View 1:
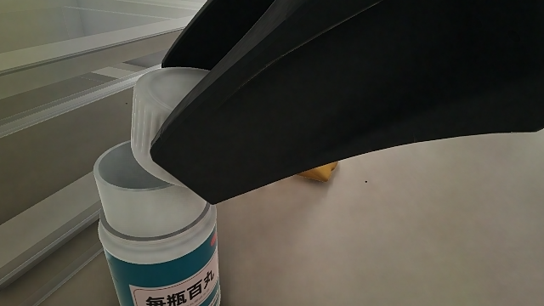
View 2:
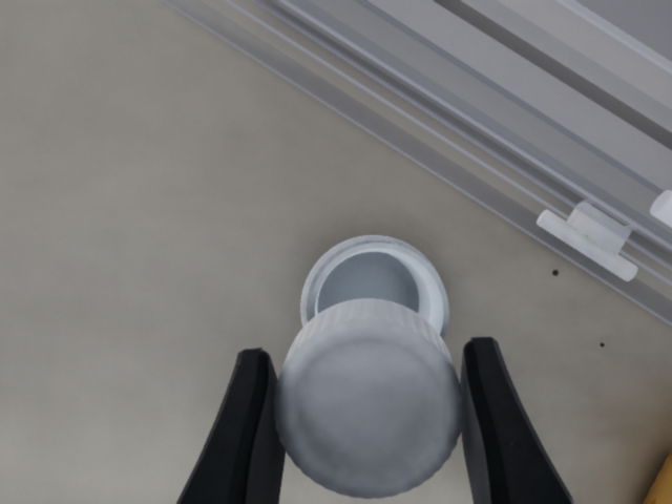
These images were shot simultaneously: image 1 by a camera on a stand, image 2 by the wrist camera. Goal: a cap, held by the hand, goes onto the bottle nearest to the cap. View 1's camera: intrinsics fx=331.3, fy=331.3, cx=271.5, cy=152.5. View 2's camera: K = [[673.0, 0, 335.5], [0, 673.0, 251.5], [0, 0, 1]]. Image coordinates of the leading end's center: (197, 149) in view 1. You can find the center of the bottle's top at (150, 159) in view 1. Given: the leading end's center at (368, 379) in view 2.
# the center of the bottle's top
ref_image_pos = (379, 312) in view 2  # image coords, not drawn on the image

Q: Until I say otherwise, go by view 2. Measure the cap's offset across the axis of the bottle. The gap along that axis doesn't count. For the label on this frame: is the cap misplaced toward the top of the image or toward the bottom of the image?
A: Bottom
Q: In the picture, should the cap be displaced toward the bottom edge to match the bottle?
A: No
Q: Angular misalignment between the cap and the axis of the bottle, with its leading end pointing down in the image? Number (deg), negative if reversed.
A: -11.9
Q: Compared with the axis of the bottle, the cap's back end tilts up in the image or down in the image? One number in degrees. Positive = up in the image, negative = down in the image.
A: -11.9
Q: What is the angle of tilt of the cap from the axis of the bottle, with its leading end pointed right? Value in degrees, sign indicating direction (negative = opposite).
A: 3.4
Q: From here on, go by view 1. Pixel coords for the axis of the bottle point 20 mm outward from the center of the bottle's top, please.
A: (140, 95)
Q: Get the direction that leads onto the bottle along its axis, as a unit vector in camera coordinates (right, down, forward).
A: [-0.05, 0.86, 0.51]
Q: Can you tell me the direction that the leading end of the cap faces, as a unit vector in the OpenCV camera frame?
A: [-0.26, 0.82, 0.52]
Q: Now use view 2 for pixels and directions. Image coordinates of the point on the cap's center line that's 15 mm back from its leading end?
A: (367, 406)
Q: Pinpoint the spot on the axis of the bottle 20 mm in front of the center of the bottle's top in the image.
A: (386, 317)
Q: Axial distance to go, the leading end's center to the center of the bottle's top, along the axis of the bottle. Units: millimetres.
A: 4.5 mm
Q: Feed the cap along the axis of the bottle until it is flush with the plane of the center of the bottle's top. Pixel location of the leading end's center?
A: (367, 375)
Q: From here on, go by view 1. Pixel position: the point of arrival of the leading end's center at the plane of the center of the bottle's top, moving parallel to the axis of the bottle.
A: (198, 162)
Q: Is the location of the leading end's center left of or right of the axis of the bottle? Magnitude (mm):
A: right, 13.4 mm
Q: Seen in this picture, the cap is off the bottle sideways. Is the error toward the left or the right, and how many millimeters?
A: Toward the right, 13.4 mm
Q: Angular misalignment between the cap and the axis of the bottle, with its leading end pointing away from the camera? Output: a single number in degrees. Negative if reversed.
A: 5.3
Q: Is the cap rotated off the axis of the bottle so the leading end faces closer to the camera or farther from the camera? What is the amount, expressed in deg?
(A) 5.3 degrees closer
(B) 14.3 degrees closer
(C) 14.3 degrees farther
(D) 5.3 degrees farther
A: D
